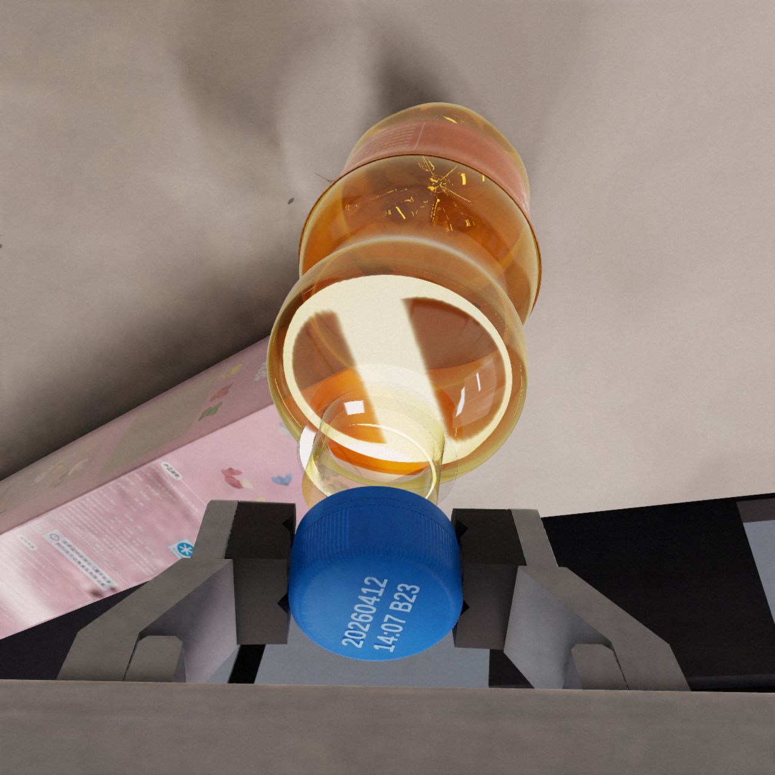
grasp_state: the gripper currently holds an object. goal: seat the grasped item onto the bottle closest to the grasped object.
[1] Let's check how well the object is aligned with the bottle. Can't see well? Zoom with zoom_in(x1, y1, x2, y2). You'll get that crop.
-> zoom_in(220, 360, 520, 660)
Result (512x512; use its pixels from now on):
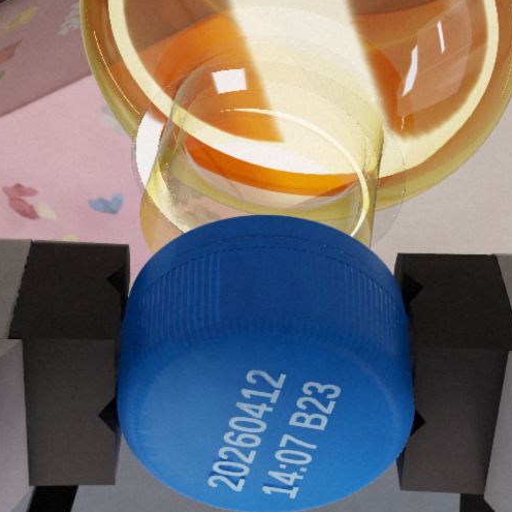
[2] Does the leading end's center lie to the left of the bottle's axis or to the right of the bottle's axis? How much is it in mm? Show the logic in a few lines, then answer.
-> Leading end at (265, 315), bottle at (262, 193)
Gap along the axis ≈ 17.6 mm
Pushed straight on, it lands at (289, 195)
Its miss has a component of 26.4 px right
Scale that way ≈ 8.94 px/mm
Offset = 26.4 / 8.94 = 3.0 mm
Final answer: 3.0 mm right
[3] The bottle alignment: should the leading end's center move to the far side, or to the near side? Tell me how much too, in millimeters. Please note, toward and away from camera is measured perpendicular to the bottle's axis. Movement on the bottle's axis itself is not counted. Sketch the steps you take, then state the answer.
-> Leading end at (265, 315), bottle at (262, 193)
Gap along the axis ≈ 17.6 mm
Pushed straight on, it lands at (289, 195)
Its miss has a component of 3.8 px to the near side
Scale that way ≈ 6.46 px/mm
Offset = 3.8 / 6.46 = 0.6 mm
Final answer: 0.6 mm to the far side
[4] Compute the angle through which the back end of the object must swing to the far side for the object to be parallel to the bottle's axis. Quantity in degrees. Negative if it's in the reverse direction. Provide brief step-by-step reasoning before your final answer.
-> Leading end at (265, 315)
10 mm back along its center line: (265, 393)
If it were straight, that would be at (250, 396)
The difference has a component of 4.9 px to the near side
At about 6.63 px/mm, that's 4.9 / 6.63 = 0.7 mm
Its back end leans asin(0.7 / 10) = 4° that way, so its leading end points to the far side
Final answer: 4
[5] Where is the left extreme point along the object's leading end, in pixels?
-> (127, 300)
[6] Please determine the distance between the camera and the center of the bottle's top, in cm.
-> 14.6 cm
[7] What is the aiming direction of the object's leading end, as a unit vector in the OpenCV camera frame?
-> [-0.01, -0.56, 0.83]
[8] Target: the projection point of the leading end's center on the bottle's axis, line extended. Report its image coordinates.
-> (236, 313)
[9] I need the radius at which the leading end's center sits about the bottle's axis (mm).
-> 3.0
